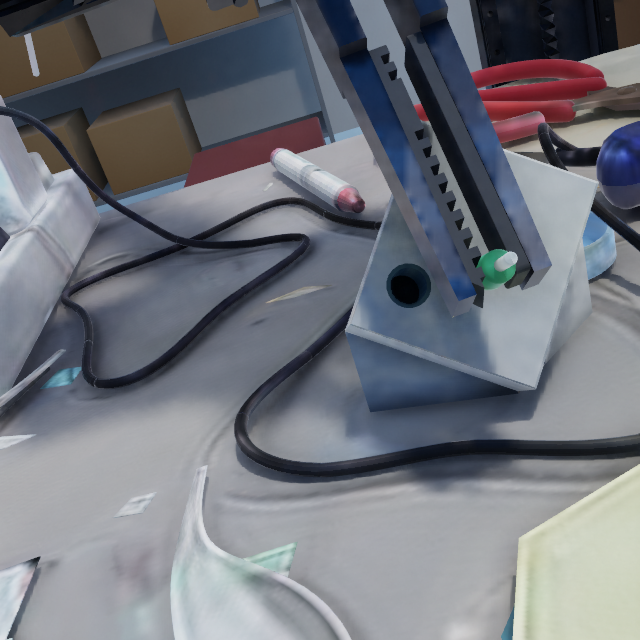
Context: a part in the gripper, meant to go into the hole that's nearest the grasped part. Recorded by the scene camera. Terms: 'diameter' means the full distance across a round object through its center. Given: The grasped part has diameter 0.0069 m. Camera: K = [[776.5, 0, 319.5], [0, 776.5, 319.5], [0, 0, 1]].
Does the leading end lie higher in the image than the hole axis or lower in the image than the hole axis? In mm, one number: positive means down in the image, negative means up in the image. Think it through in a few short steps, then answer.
Leading end at [487, 273], hole at [408, 285]
Gap along the axis ≈ 26.0 mm
Pushed straight in, it lands at [458, 293]
Its miss has a component of 7.8 px down in the image
Scale that way ≈ 4.32 px/mm
Offset = 7.8 / 4.32 = 1.8 mm
Answer: 1.8
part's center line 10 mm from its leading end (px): [501, 264]
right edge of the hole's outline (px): [426, 285]
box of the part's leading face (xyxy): [470, 255, 505, 290]
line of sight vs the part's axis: 17°
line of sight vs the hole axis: 13°
